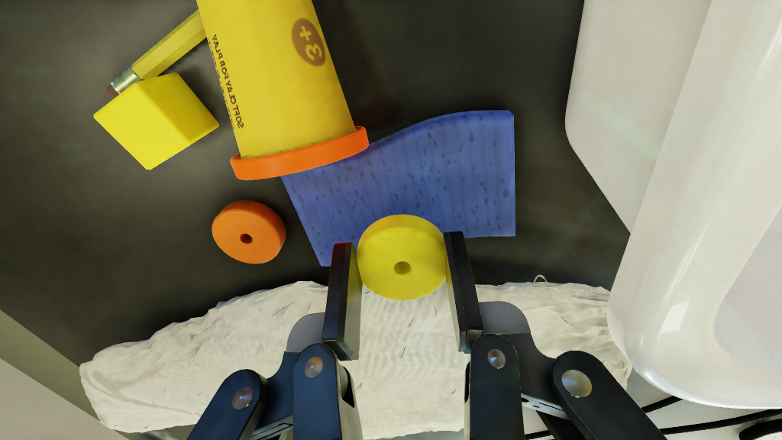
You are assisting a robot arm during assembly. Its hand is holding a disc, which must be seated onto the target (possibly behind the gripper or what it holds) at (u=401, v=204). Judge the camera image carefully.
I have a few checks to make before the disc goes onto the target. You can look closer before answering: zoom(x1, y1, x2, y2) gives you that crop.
zoom(180, 0, 610, 430)
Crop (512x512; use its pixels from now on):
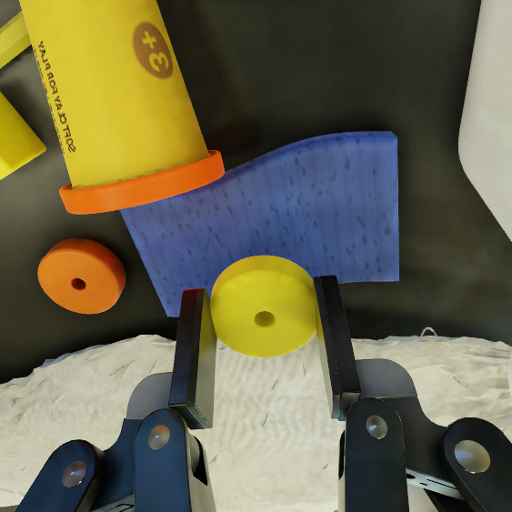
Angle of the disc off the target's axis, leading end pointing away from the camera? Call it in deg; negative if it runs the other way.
1
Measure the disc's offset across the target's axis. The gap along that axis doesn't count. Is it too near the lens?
No
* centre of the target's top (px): (264, 243)
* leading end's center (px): (264, 298)
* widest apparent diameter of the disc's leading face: 105 px
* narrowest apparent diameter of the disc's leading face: 83 px
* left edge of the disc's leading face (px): (211, 298)
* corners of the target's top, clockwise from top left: (106, 200), (396, 125), (406, 281), (171, 325)
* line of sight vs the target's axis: 30°
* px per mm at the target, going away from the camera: 2.1
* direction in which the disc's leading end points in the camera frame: [0.02, -0.54, 0.84]
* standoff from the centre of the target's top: 29.8 mm
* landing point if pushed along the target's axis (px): (264, 252)
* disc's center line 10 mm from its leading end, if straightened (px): (264, 318)
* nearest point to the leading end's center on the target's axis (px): (263, 287)
